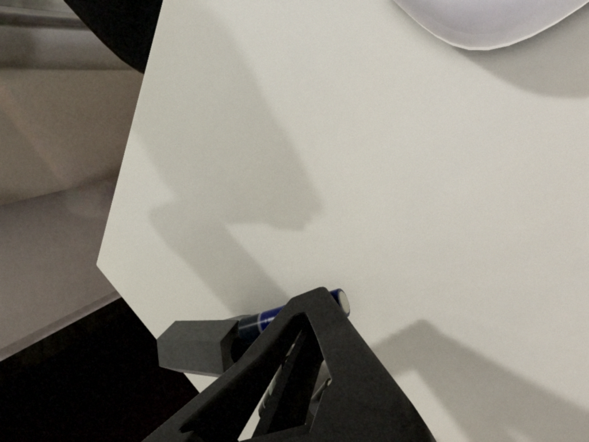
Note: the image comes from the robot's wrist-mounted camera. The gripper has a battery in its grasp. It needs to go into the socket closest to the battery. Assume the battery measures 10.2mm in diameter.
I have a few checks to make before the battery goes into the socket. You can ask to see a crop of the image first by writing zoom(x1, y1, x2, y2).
zoom(180, 260, 300, 380)
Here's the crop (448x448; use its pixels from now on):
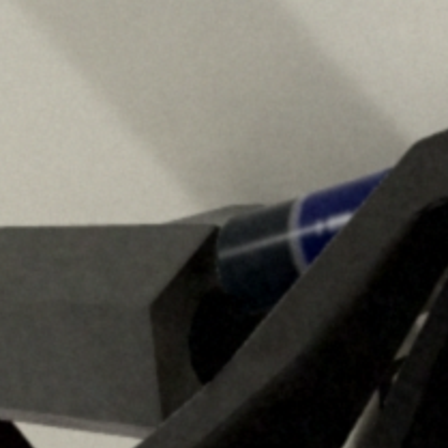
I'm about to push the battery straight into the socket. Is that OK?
Not yet. Tilt the battery's rear end 14° toward the bottom of the picture and 10° toward the viewer, pivoting on its leading end. Move the battery 7 mm toward the bottom of the picture and 3 mm away from the viewer. Then slide it straight in.
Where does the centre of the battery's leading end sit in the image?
[237, 266]
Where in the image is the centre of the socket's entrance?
[230, 337]
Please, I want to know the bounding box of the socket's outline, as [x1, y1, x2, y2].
[188, 280, 270, 396]
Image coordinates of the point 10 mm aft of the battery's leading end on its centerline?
[313, 244]
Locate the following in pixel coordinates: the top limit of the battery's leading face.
[232, 217]
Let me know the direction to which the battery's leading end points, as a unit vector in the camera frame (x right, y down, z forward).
[-0.85, 0.35, 0.39]
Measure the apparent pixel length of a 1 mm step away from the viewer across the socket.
6.9
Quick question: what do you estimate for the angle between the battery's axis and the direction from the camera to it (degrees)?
54°
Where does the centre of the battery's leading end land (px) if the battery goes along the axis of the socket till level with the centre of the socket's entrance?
[217, 266]
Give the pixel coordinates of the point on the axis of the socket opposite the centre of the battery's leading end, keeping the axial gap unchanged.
[250, 338]
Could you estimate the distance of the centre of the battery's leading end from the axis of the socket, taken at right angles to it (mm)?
8 mm
